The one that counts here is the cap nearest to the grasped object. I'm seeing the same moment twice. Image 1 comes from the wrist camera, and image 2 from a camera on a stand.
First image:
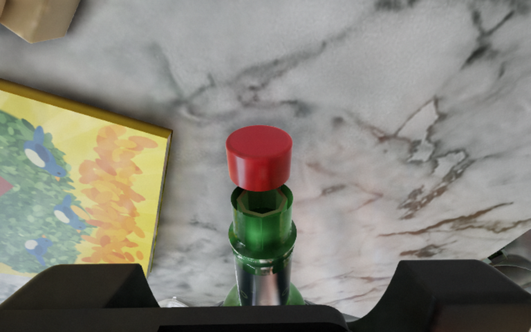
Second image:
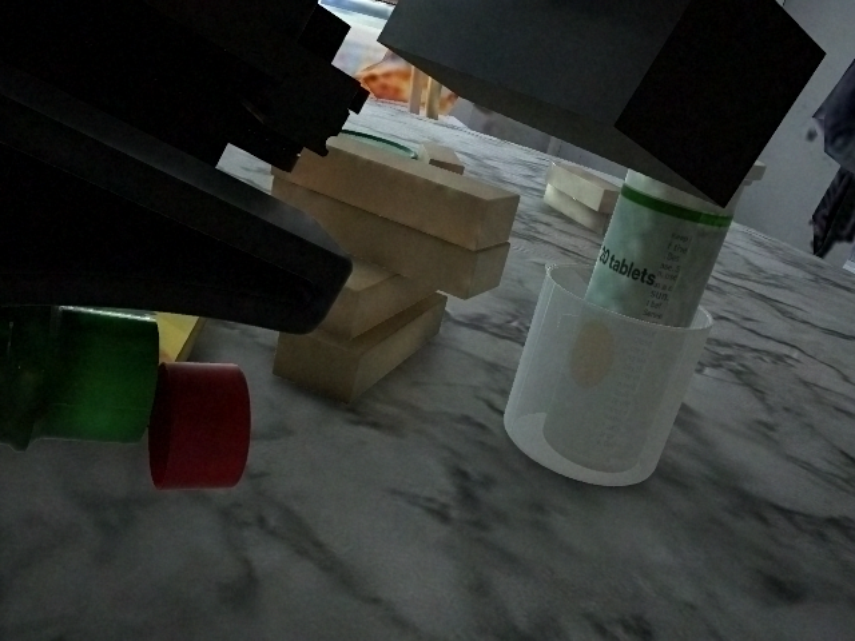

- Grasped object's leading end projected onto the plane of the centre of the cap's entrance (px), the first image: (261, 187)

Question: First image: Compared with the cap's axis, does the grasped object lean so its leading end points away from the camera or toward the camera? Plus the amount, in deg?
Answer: Away, 6 deg

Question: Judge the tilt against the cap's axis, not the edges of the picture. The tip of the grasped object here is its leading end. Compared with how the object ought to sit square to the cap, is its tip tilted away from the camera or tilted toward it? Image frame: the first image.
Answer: Away from the camera
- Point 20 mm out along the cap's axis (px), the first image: (260, 207)
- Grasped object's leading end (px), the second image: (142, 380)

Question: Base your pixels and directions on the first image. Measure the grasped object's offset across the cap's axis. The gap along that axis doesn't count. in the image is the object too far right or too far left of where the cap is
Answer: too far right

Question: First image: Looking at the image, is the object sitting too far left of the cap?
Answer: No
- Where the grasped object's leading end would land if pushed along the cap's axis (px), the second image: (166, 380)
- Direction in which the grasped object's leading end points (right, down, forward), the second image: [0.86, 0.14, 0.50]
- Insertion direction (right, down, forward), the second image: [0.88, 0.05, 0.47]
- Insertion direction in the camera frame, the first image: [0.00, -0.80, -0.60]

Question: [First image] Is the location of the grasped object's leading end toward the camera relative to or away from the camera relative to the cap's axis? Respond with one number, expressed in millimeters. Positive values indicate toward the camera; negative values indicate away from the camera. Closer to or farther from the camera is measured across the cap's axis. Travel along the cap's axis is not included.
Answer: +9.6
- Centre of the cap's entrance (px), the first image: (259, 170)
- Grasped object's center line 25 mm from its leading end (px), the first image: (262, 243)
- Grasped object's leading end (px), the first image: (262, 196)
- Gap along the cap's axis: 4.1 mm
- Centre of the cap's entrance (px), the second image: (159, 425)
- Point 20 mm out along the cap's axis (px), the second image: (38, 426)
